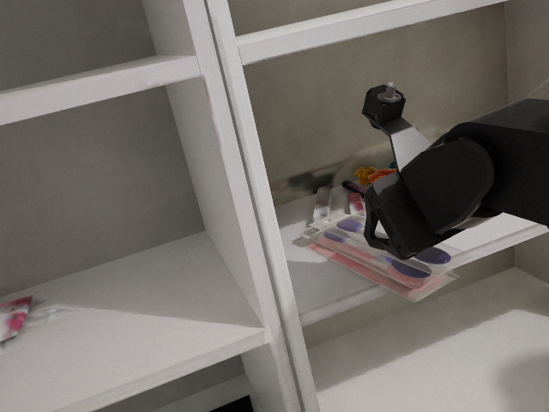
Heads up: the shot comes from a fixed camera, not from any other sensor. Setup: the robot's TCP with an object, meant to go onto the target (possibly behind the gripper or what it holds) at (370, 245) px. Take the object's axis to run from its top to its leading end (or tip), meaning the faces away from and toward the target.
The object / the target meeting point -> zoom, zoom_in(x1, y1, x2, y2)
zoom_in(280, 140, 530, 390)
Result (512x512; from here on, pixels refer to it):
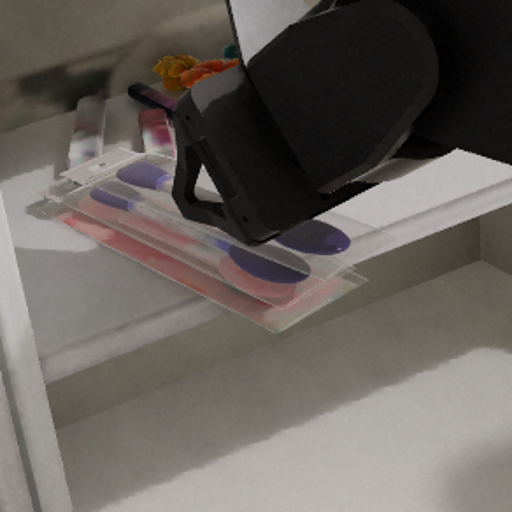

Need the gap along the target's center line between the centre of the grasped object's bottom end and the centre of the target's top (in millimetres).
3

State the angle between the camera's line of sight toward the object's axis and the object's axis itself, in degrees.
64

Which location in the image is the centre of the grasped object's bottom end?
[200, 204]

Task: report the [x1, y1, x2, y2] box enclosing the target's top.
[88, 176, 300, 266]

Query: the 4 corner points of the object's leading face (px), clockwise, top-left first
[59, 176], [120, 149], [388, 241], [315, 283]

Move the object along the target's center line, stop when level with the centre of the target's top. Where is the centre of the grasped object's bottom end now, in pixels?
[201, 209]

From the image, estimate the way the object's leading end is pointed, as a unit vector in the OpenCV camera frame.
[0.22, 0.92, 0.34]

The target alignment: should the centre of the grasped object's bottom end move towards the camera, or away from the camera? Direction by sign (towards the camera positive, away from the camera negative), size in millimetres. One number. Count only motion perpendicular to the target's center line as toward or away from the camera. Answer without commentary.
5

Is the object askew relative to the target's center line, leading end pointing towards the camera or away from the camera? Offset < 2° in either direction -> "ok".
ok

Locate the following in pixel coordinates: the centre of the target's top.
[185, 216]

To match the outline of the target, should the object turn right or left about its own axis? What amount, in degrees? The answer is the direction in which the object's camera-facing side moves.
0°
